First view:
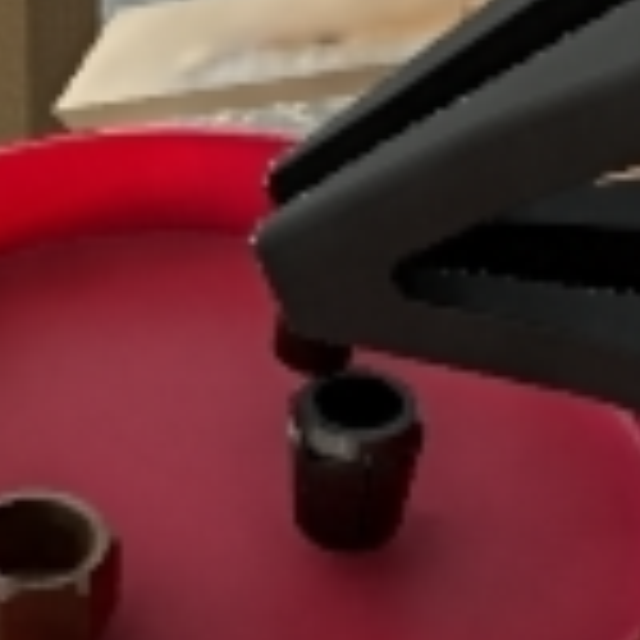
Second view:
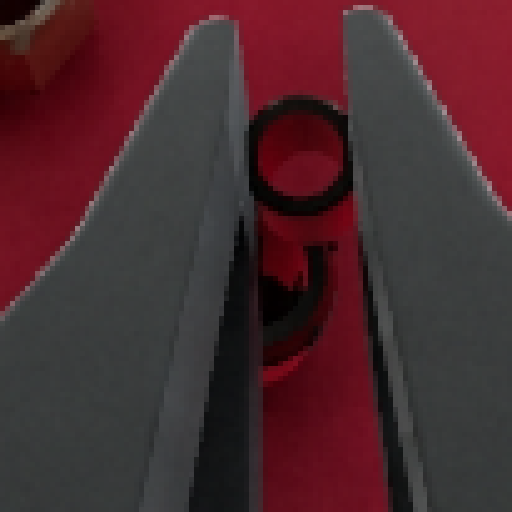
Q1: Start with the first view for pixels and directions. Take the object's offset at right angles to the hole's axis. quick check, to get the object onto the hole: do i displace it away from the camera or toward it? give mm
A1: toward the camera, 6 mm

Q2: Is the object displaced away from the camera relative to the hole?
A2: Yes

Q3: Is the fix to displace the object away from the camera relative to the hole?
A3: No

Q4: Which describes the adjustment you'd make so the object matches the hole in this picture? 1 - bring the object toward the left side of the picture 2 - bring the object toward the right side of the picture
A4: 2

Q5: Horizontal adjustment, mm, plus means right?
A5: 6 mm
